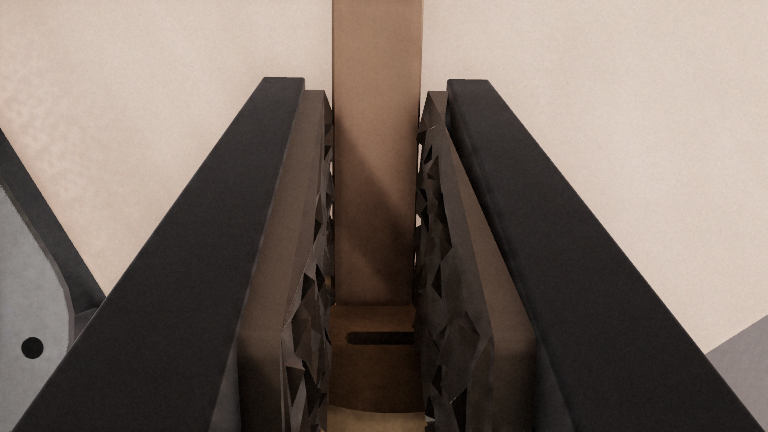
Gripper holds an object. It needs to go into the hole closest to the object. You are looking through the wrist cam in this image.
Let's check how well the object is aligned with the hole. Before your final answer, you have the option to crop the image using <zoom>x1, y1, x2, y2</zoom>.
<zoom>160, 0, 580, 420</zoom>
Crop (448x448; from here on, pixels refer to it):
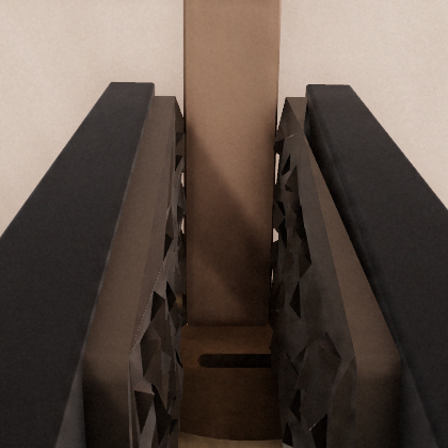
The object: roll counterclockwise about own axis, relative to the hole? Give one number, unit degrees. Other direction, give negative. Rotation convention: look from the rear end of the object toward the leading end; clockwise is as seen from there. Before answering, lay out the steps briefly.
Across its leading end, its midline runs from [184, 325] to [269, 324]
Matched to the hole, that would run from [184, 325] to [269, 325]
So it's rolled about 1° counterclockwise
Answer: +1
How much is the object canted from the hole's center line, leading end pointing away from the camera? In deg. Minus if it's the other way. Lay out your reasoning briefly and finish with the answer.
If it were straight, the object would be seen about 62° from end-on
It's seen about 63° from end-on
Its rear end leans 63 - 62 = 1° away from the camera, so its leading end points towards the camera
Answer: -1
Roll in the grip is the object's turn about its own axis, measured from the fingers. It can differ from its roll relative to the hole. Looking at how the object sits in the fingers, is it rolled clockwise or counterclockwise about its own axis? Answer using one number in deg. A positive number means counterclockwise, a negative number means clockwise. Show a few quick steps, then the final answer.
Across its leading end, its midline runs from [184, 325] to [269, 324]
Square in the fingers, that would run from [184, 324] to [269, 325]
So it's rolled about 2° counterclockwise
Answer: +2
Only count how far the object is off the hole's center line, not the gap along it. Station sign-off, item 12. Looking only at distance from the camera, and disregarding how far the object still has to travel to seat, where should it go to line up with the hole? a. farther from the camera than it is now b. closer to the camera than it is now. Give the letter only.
b
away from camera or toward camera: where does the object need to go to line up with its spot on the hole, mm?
toward camera, 2.0 mm
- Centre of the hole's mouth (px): [244, 360]
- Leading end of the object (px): [227, 325]
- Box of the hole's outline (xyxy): [197, 353, 291, 367]
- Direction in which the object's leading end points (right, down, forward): [-0.02, 0.94, 0.35]
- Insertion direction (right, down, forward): [-0.02, 0.93, 0.37]
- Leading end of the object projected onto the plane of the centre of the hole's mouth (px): [226, 349]
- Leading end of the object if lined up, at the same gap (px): [245, 335]
